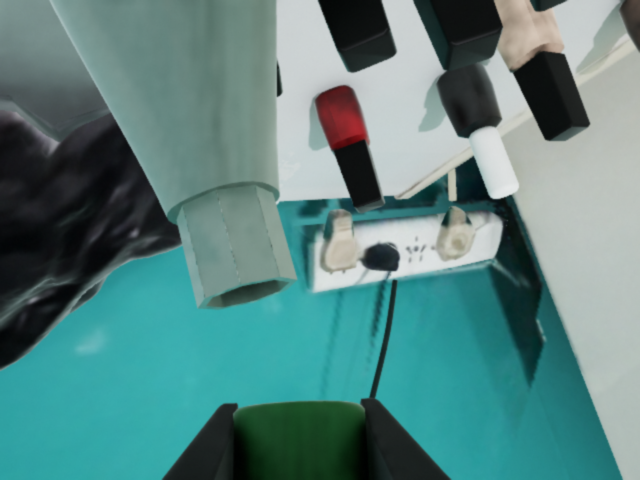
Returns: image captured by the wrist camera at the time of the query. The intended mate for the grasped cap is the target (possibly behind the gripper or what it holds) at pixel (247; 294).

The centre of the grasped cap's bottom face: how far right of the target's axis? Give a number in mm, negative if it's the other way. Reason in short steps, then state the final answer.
Leading end at (298, 406), target at (247, 294)
Gap along the axis ≈ 20.7 mm
Pushed straight on, it lands at (268, 292)
Its miss has a component of 20.2 px right
Scale that way ≈ 5.66 px/mm
Offset = 20.2 / 5.66 = 3.6 mm
=> +3.6
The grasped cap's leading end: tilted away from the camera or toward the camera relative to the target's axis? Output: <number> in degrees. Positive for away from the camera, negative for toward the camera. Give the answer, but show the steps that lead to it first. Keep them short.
Leading end at (298, 406)
10 mm back along its center line: (300, 468)
If it were straight, that would be at (314, 465)
The difference has a component of 0.3 px toward the camera
At about 0.48 px/mm, that's 0.3 / 0.48 = 0.6 mm
Its rear end leans asin(0.6 / 10) = 3° that way, so its leading end points away from the camera
=> +3
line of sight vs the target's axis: 78°
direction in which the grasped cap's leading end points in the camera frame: [-0.04, -0.94, 0.34]
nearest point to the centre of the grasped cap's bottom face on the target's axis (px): (278, 412)
